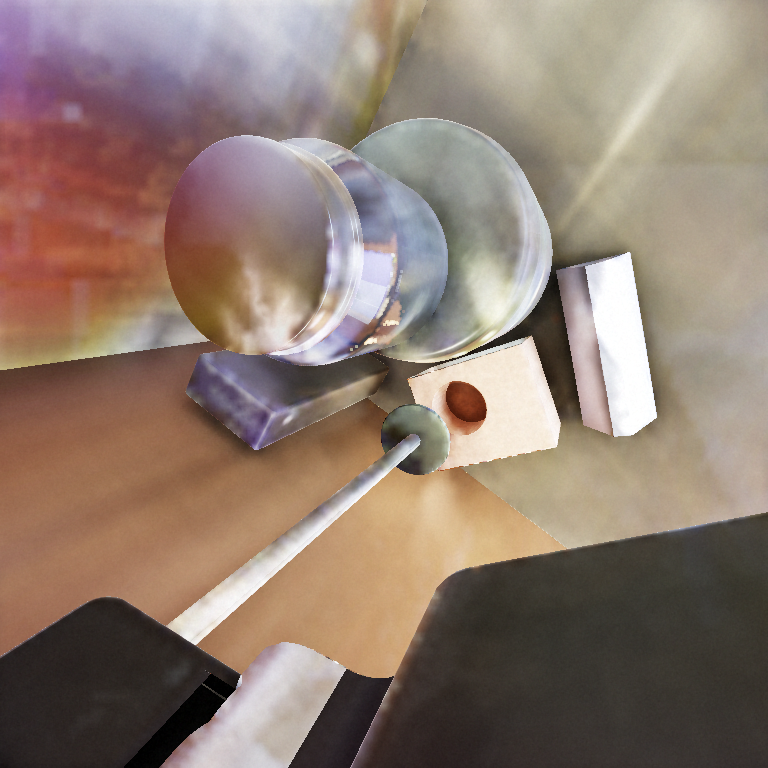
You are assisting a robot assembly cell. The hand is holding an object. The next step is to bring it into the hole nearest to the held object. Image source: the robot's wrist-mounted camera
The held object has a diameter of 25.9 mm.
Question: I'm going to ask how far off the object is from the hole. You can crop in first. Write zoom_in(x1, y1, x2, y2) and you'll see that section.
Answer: zoom_in(230, 250, 570, 590)
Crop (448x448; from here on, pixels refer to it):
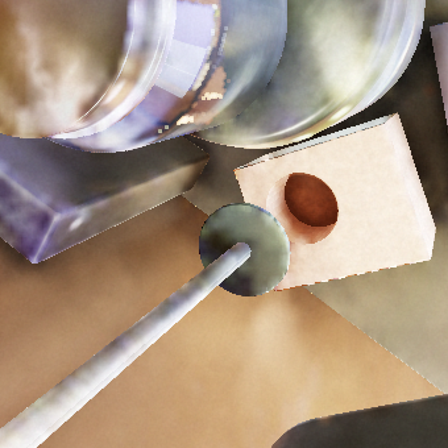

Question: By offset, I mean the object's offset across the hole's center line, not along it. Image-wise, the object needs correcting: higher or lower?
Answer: Lower

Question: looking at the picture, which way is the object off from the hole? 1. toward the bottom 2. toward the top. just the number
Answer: 2

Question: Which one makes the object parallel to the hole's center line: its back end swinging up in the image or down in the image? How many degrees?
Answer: 0 degrees

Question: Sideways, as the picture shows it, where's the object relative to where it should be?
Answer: Too far right

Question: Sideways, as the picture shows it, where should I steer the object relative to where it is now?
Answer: Further left

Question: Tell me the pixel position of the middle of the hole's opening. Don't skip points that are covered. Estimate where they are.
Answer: (301, 208)

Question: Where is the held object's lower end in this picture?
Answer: (244, 248)

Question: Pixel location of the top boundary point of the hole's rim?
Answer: (302, 172)

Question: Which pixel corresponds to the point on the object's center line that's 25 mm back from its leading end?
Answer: (208, 278)

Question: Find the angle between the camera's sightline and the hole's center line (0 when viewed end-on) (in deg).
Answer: 19

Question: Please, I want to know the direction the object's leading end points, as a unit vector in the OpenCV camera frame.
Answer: [0.40, -0.17, 0.90]

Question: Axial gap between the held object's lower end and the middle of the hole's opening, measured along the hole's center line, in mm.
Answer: 79.1 mm

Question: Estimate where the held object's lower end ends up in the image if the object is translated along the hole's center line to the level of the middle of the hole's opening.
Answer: (311, 190)
